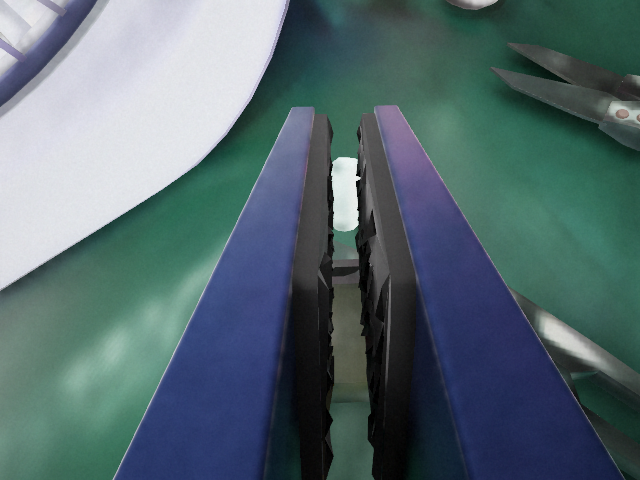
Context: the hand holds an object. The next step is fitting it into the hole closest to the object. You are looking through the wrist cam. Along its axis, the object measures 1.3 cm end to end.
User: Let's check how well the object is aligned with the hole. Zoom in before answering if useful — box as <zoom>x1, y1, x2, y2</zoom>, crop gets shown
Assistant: <zoom>250, 120, 440, 310</zoom>
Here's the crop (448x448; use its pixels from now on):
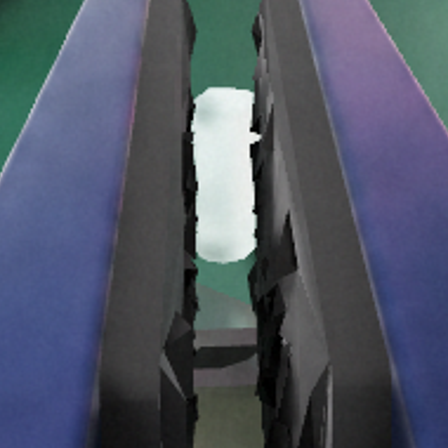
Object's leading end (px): (227, 258)
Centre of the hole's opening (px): (225, 357)
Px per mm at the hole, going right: 13.2
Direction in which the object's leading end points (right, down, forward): [0.02, 0.88, 0.47]
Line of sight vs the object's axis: 63°
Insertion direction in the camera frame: [0.03, 0.89, 0.45]

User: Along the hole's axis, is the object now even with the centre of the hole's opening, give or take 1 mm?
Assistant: No
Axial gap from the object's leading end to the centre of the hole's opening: 7.5 mm
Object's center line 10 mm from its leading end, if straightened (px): (227, 131)
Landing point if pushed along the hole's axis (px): (228, 345)

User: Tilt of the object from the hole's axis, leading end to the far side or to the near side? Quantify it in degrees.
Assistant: Far side, 1°

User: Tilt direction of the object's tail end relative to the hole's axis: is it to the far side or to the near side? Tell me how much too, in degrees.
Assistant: Near side, 1°

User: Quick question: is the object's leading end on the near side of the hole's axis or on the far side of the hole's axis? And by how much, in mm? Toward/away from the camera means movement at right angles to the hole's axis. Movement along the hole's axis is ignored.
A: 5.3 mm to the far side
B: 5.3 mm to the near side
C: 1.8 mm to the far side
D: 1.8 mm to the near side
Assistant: C

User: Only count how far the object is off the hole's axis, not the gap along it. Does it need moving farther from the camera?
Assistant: No.
